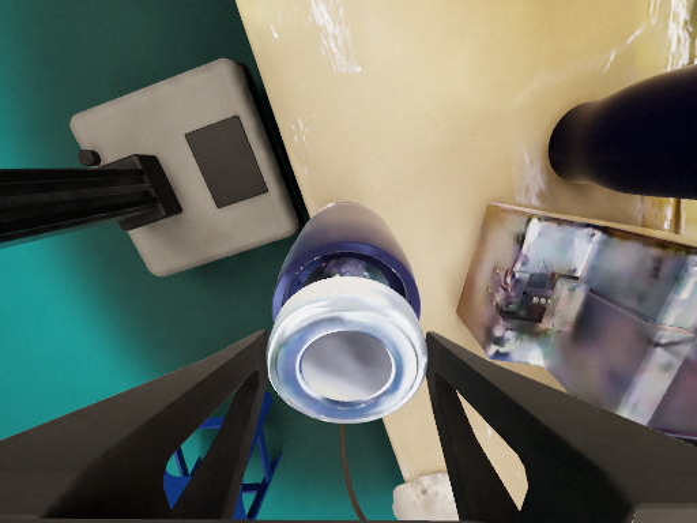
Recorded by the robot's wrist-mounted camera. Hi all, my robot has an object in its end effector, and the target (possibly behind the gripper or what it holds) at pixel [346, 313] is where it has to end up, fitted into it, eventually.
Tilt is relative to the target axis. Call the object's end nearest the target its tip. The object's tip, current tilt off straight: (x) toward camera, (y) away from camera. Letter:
x
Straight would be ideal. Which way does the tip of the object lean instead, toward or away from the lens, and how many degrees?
Toward the lens, 6°
